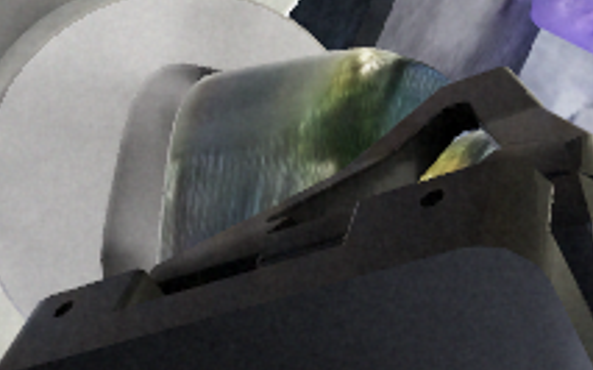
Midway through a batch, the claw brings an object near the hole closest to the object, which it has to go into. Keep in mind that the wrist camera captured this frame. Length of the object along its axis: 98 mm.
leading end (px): (225, 207)
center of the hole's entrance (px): (191, 192)
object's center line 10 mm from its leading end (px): (248, 207)
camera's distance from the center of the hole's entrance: 26.9 cm
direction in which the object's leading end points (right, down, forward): [-0.68, -0.02, 0.73]
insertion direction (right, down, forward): [-0.43, -0.24, 0.87]
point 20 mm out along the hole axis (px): (212, 210)
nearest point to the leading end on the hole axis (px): (206, 205)
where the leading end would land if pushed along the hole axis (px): (209, 194)

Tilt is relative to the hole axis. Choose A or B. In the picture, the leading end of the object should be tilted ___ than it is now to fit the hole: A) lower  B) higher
B

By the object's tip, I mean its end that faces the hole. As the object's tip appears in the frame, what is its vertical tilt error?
Tip tilted down

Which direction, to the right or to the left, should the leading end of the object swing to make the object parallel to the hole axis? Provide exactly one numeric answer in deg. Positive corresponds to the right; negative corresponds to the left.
18

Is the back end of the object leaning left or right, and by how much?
Right, 18°

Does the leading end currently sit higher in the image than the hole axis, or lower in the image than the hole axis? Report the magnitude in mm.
1.0 mm lower
